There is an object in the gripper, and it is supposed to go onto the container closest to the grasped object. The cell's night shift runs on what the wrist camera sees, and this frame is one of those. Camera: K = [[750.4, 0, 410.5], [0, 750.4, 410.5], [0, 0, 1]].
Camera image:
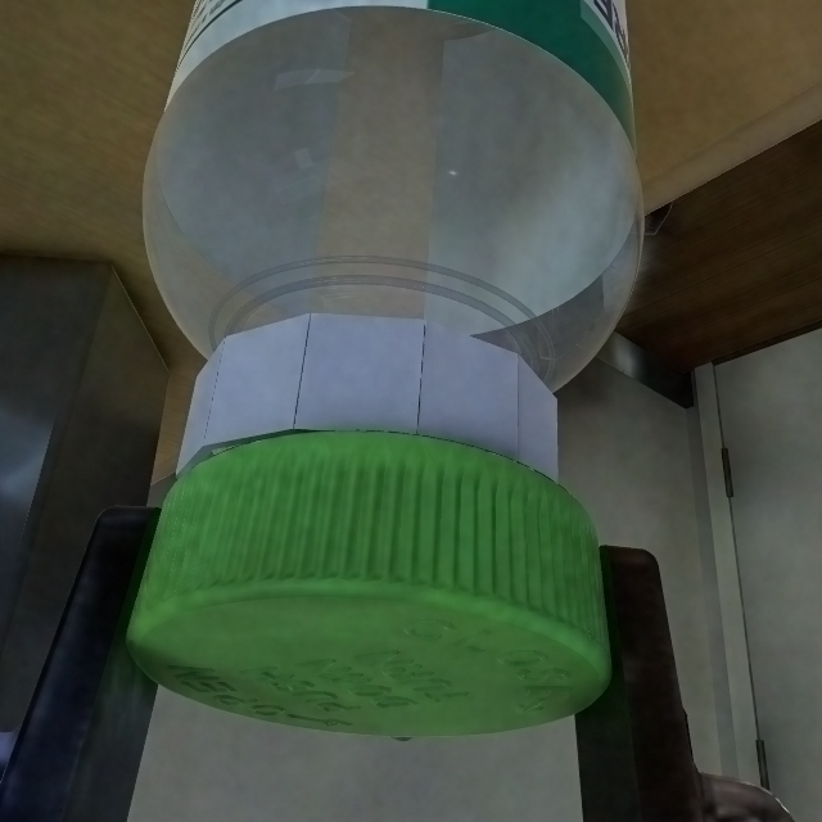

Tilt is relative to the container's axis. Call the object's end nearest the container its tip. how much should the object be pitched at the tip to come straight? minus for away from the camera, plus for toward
+10°

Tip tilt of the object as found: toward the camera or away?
As found, the tip is tilted 10° away from the camera.
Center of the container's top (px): (367, 505)
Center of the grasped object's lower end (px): (380, 547)
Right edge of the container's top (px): (553, 522)
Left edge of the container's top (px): (179, 488)
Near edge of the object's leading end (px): (393, 429)
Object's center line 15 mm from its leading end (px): (371, 655)
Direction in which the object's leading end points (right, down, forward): [0.05, -0.81, 0.58]
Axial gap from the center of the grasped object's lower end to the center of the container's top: 6 mm
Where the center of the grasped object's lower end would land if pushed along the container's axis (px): (383, 508)
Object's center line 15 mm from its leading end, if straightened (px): (370, 660)
